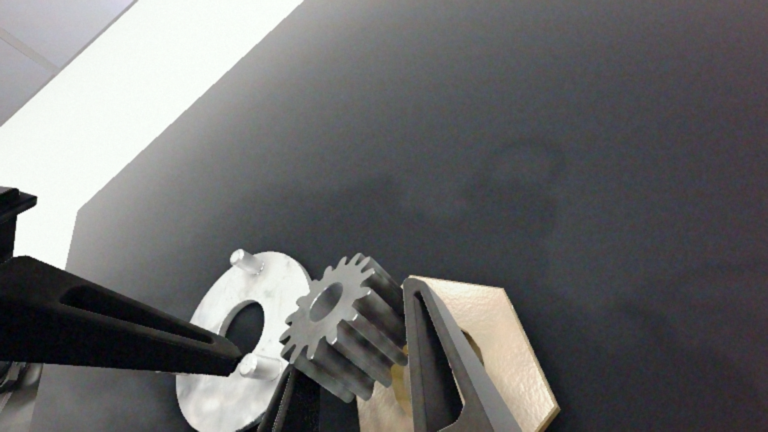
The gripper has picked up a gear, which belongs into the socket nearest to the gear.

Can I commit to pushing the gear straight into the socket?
Not yet. Swing the gear's back end 14 deg toward the bottom of the picture and 22 deg toward the viewer, pivoting on its leading end. Move the gear 0.9 mm toward the bottom of the picture and 9.4 mm toward the viewer. Then guide it straight in.
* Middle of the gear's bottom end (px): (373, 342)
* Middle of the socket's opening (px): (434, 369)
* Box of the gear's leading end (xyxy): [330, 293, 420, 403]
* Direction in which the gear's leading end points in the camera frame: [0.61, 0.69, 0.39]
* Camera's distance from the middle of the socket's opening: 16.0 cm
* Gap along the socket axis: 43.3 mm
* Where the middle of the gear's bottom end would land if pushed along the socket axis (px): (417, 360)
